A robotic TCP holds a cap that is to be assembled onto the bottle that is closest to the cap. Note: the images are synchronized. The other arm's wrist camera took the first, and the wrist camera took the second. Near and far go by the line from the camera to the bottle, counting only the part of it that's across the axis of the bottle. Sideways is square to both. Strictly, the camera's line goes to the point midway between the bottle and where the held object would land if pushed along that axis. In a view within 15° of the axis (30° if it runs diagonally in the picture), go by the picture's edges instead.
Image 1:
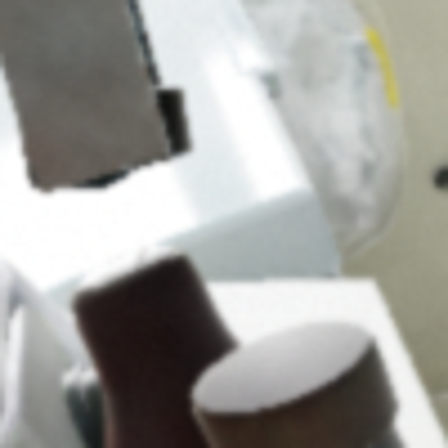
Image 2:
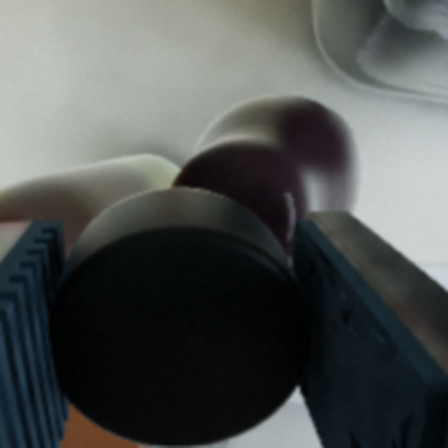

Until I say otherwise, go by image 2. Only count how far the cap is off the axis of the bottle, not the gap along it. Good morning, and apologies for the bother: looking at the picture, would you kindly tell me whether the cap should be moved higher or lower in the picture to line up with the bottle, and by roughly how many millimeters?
Higher, by 6.4 mm
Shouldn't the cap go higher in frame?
Yes
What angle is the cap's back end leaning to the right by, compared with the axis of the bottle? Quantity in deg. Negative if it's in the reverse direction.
19
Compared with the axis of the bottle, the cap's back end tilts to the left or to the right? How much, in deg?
Right, 19°
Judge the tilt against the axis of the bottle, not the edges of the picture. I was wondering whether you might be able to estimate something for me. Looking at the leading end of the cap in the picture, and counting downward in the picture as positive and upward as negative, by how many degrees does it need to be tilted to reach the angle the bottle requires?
+10°
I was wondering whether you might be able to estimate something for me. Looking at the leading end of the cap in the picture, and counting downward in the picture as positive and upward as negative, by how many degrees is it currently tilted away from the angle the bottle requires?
-10°
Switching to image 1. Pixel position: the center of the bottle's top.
[123, 268]
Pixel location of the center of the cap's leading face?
[111, 170]
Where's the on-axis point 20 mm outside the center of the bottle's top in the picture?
[85, 192]
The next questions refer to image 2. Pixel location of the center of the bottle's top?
[229, 219]
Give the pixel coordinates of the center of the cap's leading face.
[176, 294]
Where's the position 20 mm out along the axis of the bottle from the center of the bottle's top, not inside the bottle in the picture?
[198, 245]
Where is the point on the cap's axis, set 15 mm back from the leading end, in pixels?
[180, 357]
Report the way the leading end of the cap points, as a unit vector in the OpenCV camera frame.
[-0.05, -0.38, 0.92]
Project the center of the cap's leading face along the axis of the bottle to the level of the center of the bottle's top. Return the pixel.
[216, 254]
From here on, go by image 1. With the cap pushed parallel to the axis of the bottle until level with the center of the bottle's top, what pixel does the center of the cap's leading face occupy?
[153, 260]
